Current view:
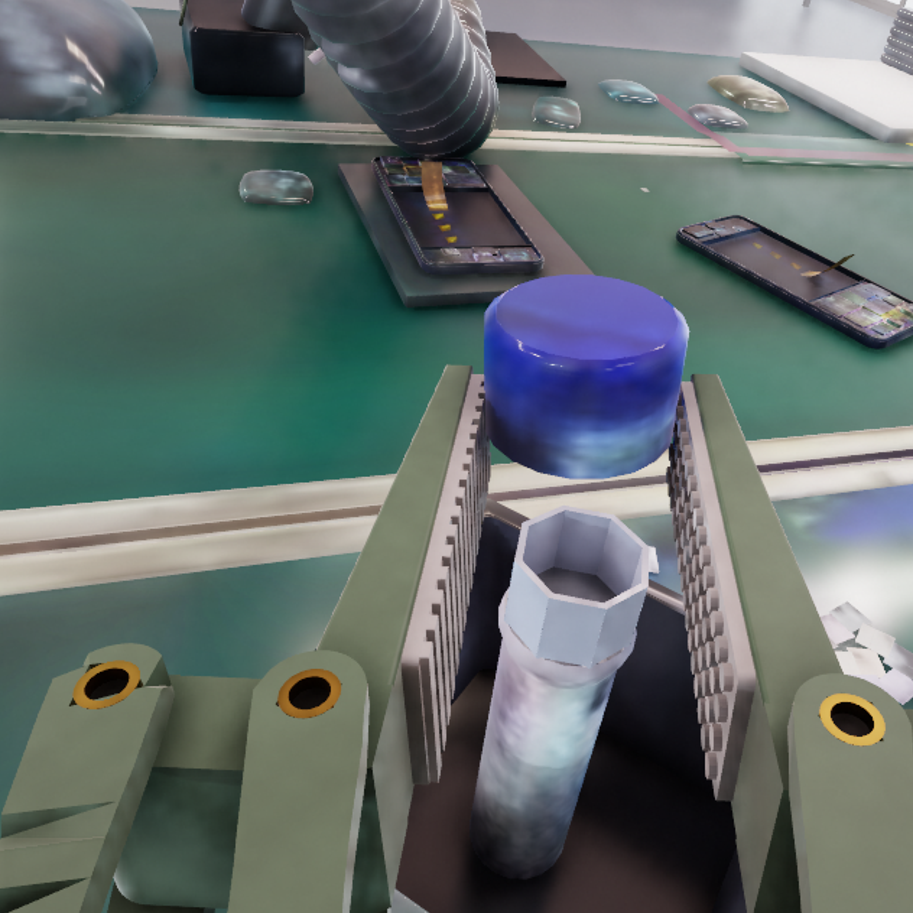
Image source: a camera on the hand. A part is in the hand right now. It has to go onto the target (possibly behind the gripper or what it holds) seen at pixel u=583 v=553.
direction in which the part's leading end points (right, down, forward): [-0.05, 0.84, 0.55]
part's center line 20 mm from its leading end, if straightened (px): (598, 324)
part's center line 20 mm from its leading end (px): (586, 322)
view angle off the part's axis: 55.5 degrees
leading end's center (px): (578, 420)
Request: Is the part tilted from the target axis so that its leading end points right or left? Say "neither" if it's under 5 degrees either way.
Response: right
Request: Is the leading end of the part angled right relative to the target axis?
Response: yes
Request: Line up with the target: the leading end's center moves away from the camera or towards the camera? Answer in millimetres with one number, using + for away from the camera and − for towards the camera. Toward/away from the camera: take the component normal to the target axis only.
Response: +1.3
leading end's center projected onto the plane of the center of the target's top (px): (550, 550)
